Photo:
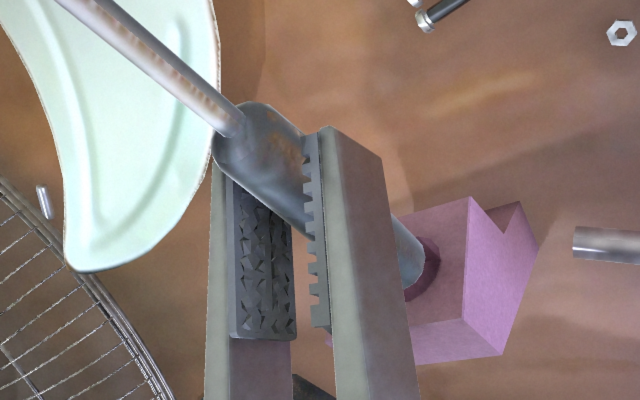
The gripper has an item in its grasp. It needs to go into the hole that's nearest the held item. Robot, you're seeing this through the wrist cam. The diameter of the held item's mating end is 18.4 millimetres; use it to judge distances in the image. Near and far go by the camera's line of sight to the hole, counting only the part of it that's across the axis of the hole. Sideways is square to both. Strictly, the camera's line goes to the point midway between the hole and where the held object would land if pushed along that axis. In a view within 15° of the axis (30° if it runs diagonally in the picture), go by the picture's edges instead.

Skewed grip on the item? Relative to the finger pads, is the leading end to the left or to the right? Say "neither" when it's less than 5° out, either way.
neither
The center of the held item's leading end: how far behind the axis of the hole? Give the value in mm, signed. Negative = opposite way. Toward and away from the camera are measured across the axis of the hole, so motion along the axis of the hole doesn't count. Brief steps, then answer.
Leading end at [400, 265], hole at [406, 269]
Gap along the axis ≈ 3.2 mm
Pushed straight in, it lands at [406, 271]
Its miss has a component of 1.2 px toward the viewer
Scale that way ≈ 2.36 px/mm
Offset = 1.2 / 2.36 = 0.5 mm
Answer: -0.5
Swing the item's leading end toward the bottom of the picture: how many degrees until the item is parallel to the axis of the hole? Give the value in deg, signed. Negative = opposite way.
2
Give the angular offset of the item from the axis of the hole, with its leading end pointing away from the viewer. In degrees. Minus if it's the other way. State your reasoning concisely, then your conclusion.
If it were straight, the item would be seen about 47° from end-on
It's seen about 32° from end-on
Its rear end leans 47 - 32 = 15° toward the viewer, so its leading end points away from the viewer
Answer: 15
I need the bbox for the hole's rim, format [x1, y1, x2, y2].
[375, 236, 440, 303]
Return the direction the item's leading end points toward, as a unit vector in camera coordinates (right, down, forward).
[0.52, 0.42, 0.74]
